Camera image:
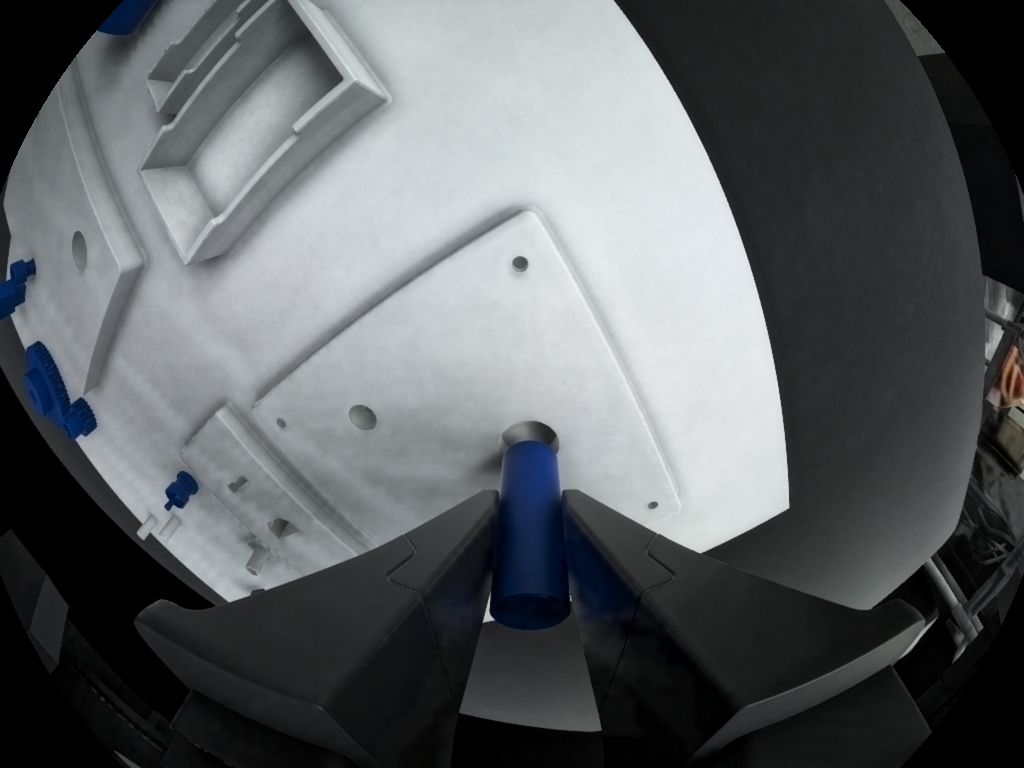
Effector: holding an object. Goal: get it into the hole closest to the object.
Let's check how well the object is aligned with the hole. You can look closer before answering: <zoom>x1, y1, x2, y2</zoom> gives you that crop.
<zoom>280, 340, 610, 670</zoom>
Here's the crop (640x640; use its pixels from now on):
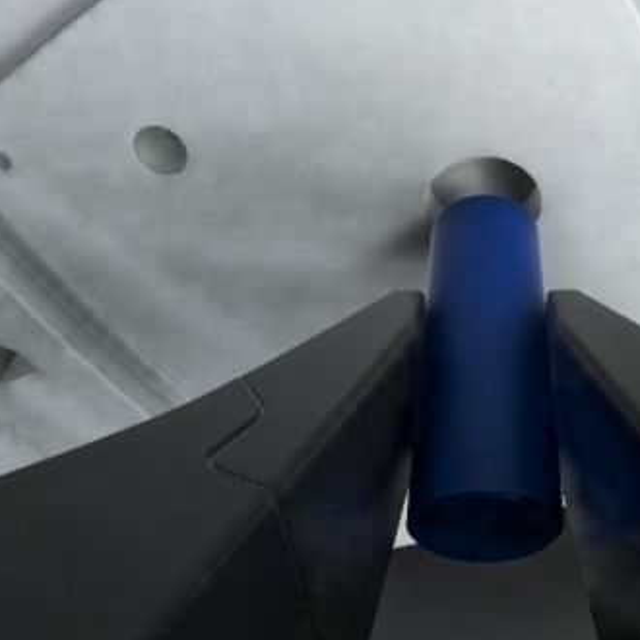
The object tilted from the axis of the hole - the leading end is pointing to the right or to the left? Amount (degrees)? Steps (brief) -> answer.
Leading end at (485, 235)
30 mm back along its center line: (485, 393)
If it were straight, that would be at (487, 394)
The difference has a component of 1.8 px to the left
At about 8.45 px/mm, that's 1.8 / 8.45 = 0.2 mm
Its tail end leans asin(0.2 / 30) = 0° that way
=> 0°
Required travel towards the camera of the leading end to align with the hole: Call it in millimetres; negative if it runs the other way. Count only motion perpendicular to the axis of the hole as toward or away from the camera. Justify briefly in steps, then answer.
Leading end at (485, 235), hole at (482, 205)
Gap along the axis ≈ 1.8 mm
Pushed straight in, it lands at (484, 228)
Its miss has a component of 22.5 px further from the camera
Scale that way ≈ 5.19 px/mm
Offset = 22.5 / 5.19 = 4.3 mm
=> +4.3
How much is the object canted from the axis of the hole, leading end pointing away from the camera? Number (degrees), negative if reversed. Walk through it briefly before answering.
If it were straight, the object would be seen about 40° from end-on
It's seen about 39° from end-on
Its tail end leans 40 - 39 = 1° nearer to the camera, so its leading end points further from the camera
=> +1
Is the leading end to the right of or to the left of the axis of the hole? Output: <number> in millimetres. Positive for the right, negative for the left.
+0.3
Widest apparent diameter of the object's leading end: 107 px
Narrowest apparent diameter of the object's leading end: 82 px
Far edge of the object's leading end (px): (485, 275)
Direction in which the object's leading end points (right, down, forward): [0.03, -0.46, 0.89]
